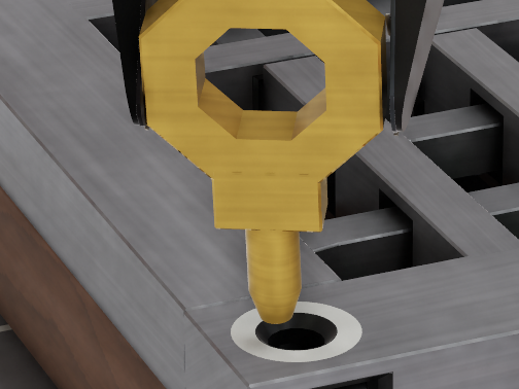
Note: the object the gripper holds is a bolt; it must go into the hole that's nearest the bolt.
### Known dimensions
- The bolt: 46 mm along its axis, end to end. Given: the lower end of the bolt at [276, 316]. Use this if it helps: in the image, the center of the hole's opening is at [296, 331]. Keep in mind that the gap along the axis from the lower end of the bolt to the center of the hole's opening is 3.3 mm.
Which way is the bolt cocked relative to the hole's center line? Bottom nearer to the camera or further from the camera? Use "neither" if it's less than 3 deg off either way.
further

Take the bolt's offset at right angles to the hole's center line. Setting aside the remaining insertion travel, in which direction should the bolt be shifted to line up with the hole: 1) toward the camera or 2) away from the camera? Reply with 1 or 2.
2

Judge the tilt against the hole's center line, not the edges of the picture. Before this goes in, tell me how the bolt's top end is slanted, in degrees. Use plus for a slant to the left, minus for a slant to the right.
+2°

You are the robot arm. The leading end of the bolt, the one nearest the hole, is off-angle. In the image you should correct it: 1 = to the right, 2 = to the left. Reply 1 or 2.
2
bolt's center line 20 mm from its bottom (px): [269, 167]
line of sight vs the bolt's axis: 55 deg
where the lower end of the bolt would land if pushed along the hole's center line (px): [276, 342]
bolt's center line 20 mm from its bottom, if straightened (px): [274, 156]
